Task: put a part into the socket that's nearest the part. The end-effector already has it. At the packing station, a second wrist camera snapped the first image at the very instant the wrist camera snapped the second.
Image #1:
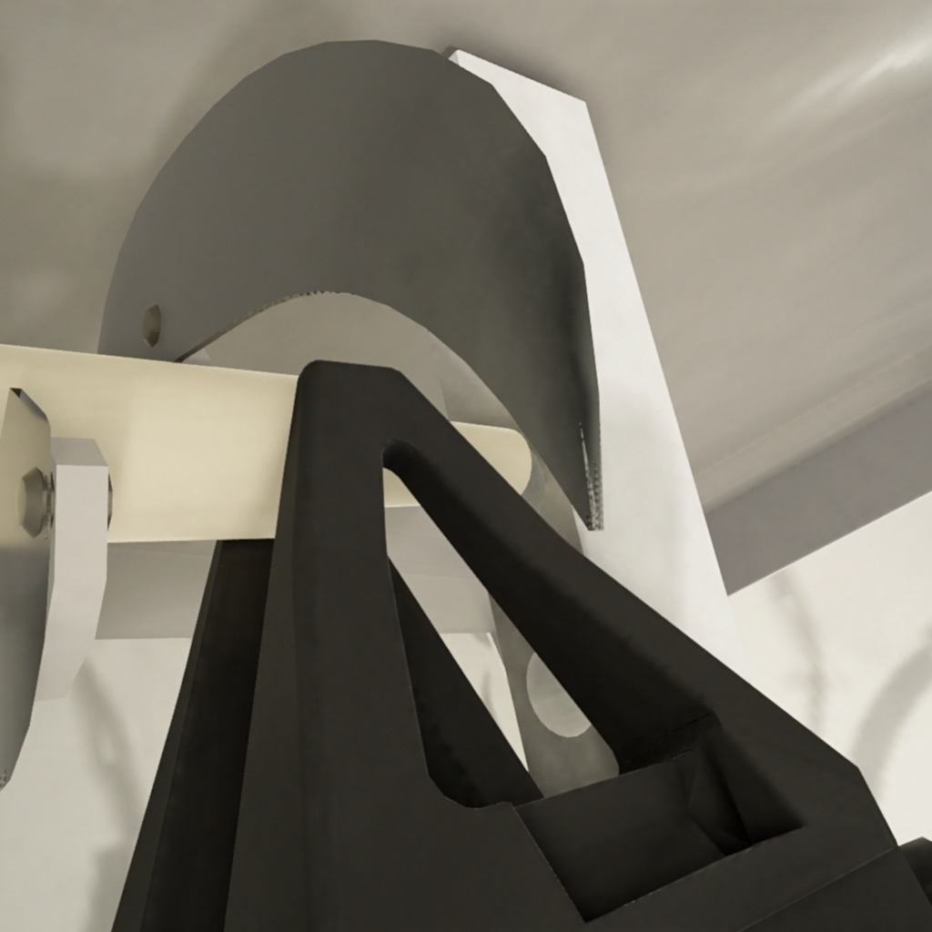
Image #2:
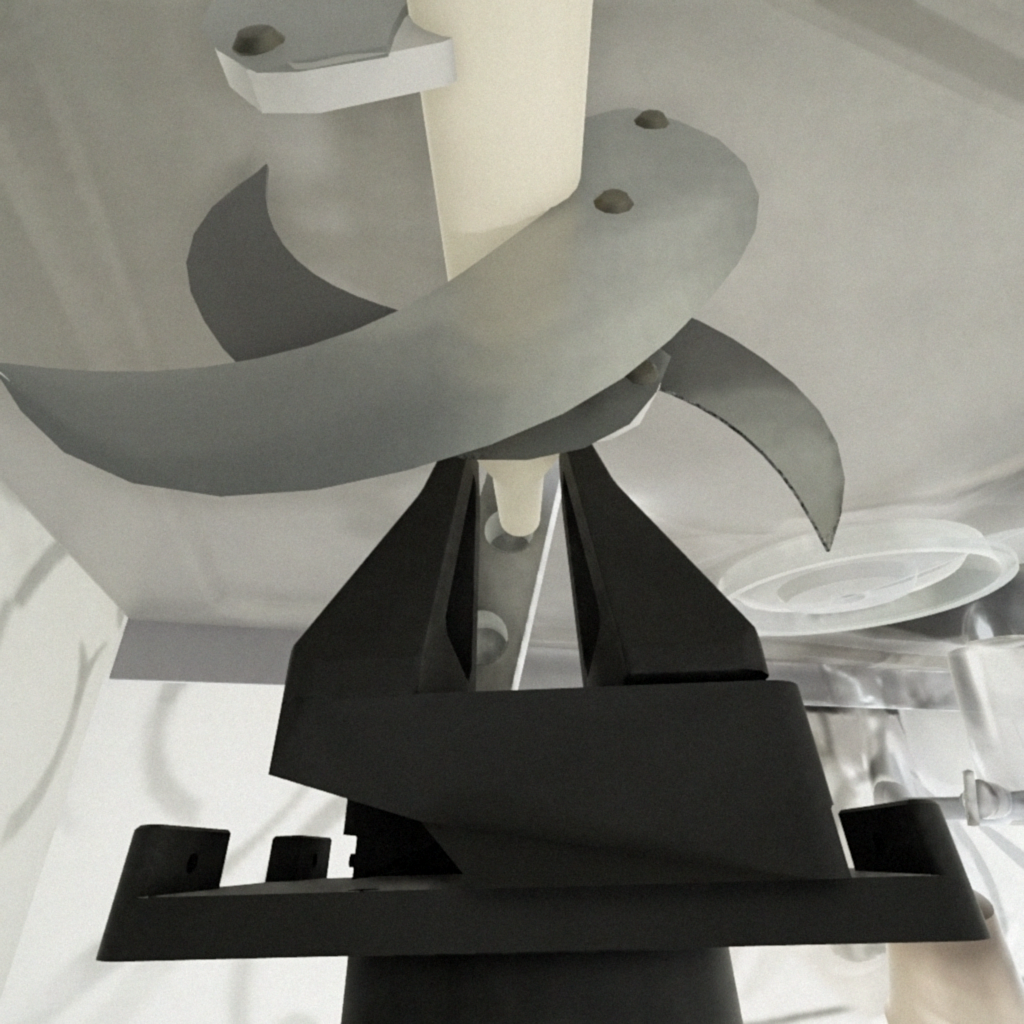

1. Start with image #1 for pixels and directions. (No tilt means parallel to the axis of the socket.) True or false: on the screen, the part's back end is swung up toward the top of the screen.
True
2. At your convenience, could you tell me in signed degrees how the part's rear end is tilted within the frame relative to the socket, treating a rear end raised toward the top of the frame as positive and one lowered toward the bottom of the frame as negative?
+3°
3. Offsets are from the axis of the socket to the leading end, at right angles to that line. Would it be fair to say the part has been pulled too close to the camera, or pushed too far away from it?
pulled
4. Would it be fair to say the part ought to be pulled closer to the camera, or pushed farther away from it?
pushed
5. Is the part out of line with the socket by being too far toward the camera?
Yes
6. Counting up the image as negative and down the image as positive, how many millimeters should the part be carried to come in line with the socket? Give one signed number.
+4 mm
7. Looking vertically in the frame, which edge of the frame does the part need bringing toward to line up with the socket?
The bottom edge
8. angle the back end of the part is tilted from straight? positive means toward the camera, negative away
-3°
